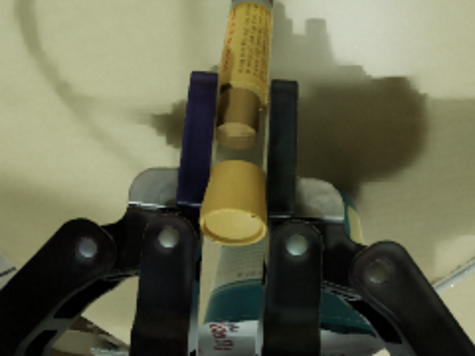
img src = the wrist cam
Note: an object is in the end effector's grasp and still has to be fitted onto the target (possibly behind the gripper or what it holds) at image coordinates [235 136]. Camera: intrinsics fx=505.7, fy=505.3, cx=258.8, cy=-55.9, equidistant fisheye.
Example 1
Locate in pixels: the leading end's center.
[236, 179]
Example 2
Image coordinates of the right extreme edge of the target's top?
[257, 139]
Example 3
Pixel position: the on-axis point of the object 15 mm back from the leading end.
[232, 228]
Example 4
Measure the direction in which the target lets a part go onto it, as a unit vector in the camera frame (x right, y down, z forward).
[0.06, -0.50, 0.86]
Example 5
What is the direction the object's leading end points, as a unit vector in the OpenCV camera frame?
[0.03, -0.40, 0.92]
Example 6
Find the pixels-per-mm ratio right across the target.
3.8
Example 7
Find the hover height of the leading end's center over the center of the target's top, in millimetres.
13.4 mm
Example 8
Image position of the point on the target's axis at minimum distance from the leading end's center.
[230, 178]
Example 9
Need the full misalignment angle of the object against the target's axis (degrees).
7°
